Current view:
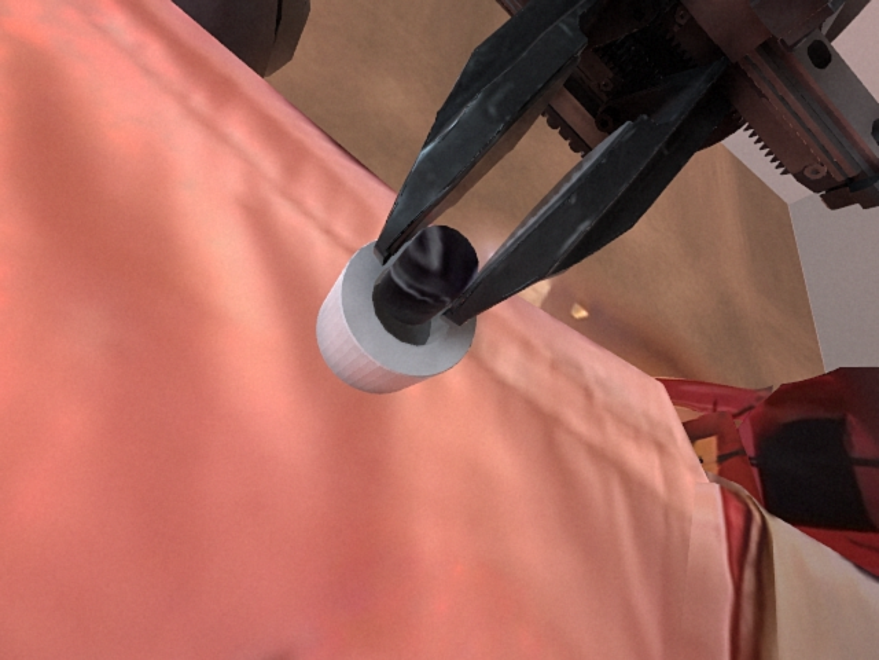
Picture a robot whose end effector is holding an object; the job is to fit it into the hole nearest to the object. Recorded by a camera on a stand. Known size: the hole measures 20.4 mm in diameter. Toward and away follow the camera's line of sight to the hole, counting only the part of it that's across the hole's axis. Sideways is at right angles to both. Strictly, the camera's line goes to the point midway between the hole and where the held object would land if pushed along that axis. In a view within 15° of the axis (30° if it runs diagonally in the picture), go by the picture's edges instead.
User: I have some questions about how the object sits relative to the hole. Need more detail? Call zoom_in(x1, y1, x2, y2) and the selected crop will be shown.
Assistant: zoom_in(300, 210, 500, 410)
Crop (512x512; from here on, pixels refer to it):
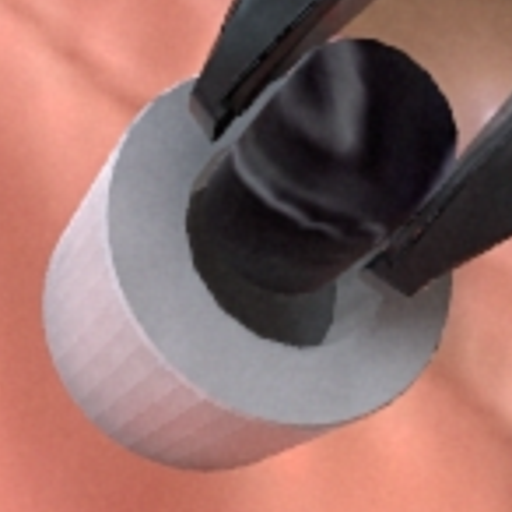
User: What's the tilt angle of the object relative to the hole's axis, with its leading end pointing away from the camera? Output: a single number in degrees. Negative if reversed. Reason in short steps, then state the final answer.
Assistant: Leading end at (280, 218)
20 mm back along its center line: (394, 105)
If it were straight, that would be at (390, 117)
The difference has a component of 10.8 px away from the camera
At about 10.38 px/mm, that's 10.8 / 10.38 = 1.0 mm
Its back end leans asin(1.0 / 20) = 3° that way, so its leading end points toward the camera
=> -3
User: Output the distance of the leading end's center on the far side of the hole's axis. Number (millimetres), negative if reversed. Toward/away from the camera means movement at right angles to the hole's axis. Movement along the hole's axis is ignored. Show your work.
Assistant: Leading end at (280, 218), hole at (294, 237)
Gap along the axis ≈ 1.2 mm
Pushed straight in, it lands at (275, 222)
Its miss has a component of 4.7 px toward the camera
Scale that way ≈ 9.29 px/mm
Offset = 4.7 / 9.29 = 0.5 mm
=> -0.5
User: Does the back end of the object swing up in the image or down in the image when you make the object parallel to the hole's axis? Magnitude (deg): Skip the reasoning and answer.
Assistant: Down, 1°
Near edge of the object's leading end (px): (227, 264)
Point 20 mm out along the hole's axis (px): (405, 143)
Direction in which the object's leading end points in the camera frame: [-0.48, 0.34, 0.81]
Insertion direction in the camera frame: [-0.47, 0.29, 0.84]
